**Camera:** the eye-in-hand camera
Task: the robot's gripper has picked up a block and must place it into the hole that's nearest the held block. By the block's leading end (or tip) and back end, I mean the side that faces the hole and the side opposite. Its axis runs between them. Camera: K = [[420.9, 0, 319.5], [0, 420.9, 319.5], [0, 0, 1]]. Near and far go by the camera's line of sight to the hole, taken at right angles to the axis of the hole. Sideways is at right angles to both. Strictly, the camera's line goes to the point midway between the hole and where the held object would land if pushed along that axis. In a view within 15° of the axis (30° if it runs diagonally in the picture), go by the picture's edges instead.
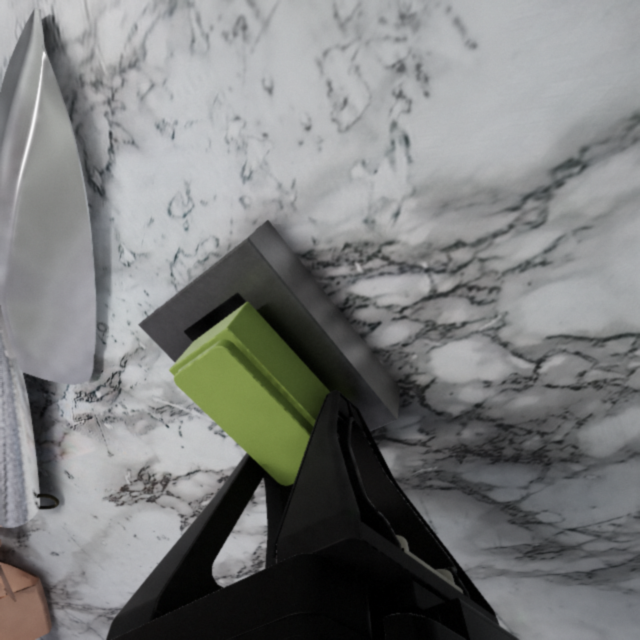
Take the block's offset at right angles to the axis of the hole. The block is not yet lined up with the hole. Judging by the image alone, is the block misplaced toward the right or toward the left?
Toward the right
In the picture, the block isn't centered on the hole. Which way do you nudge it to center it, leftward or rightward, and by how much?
Leftward, 6.4 mm
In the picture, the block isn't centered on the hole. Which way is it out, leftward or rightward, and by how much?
Rightward, 6.4 mm
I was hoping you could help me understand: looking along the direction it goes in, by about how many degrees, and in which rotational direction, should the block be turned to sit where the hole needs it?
2° clockwise
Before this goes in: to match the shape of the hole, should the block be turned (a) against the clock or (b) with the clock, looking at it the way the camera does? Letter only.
b
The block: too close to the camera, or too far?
Too close
